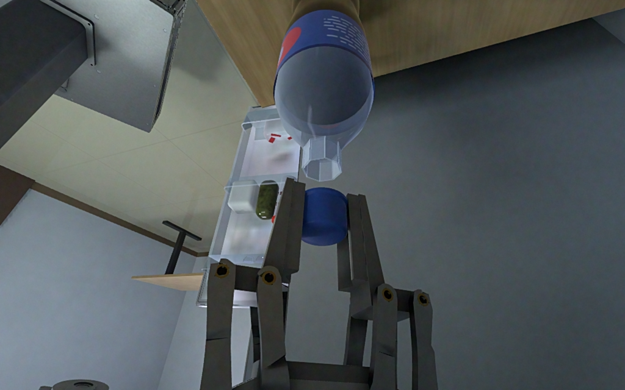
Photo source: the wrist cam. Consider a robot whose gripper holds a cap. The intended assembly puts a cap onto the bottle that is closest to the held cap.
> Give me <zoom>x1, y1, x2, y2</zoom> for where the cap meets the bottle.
<zoom>260, 110, 400, 250</zoom>
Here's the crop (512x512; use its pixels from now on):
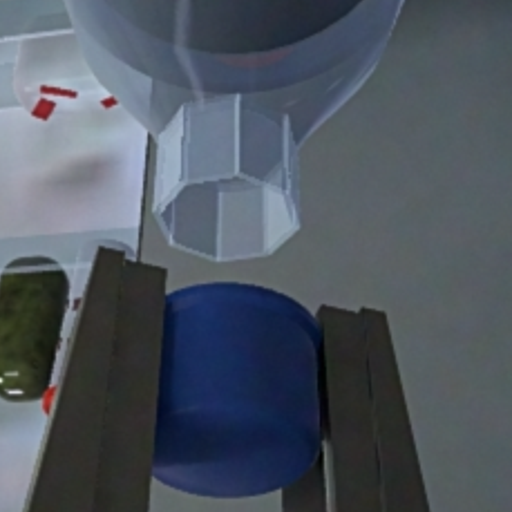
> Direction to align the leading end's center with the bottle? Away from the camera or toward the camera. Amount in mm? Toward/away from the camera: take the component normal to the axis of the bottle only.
Toward, 3.9 mm
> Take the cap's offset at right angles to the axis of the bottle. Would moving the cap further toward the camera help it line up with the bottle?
Yes
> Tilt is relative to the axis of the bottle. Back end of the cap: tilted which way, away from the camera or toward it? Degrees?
Toward the camera, 7.6°
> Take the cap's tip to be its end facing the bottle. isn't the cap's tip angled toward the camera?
no
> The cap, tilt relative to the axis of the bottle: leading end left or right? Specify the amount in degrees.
Left, 0.1°
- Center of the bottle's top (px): (227, 220)
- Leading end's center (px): (226, 344)
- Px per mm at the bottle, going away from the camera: 3.2
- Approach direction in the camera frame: [0.04, -0.85, 0.52]
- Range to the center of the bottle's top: 16.5 cm
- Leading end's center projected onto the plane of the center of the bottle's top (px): (228, 233)
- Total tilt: 7.6°
